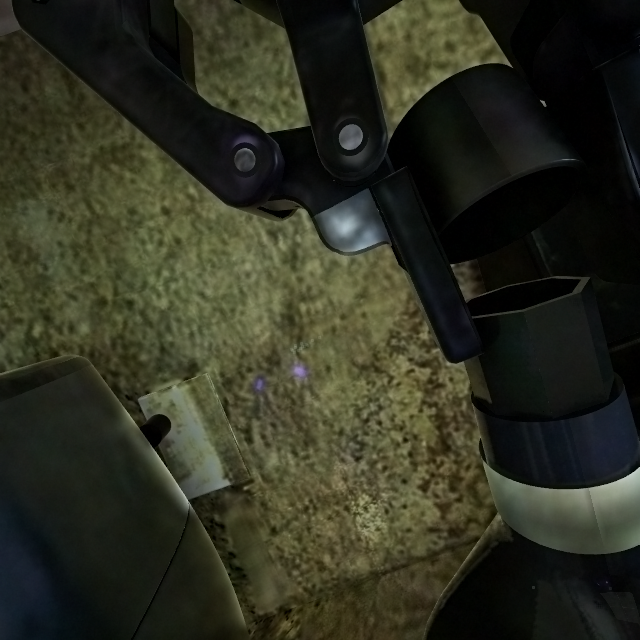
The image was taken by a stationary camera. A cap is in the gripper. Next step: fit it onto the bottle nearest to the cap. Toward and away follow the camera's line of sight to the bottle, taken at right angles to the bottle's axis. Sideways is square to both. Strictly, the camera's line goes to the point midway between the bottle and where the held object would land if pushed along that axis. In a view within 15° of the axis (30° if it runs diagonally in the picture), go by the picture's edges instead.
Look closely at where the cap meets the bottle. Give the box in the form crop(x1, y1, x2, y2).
crop(270, 20, 640, 390)
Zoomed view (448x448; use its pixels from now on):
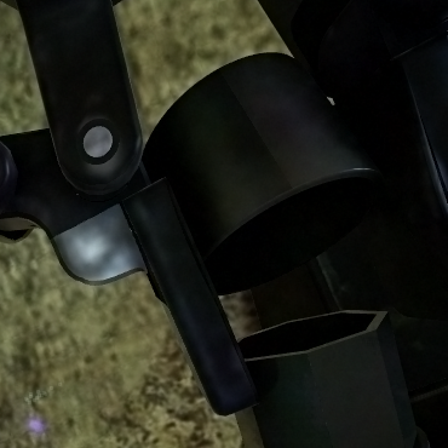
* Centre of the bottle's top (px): (295,334)
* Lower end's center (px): (280,245)
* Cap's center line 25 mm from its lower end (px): (218,138)
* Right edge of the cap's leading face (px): (385,188)
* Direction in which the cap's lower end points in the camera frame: [0.30, 0.90, -0.33]
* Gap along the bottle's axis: 15.6 mm
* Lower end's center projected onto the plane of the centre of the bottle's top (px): (303,331)
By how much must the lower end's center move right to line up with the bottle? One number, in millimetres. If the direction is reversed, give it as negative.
-1.3
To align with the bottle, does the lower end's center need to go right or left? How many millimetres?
Left, 1.3 mm
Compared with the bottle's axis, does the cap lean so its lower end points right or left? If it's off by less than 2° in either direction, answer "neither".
Right
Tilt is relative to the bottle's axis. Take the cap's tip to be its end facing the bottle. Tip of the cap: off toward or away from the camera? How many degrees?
Toward, 24°
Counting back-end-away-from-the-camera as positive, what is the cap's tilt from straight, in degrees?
24 degrees
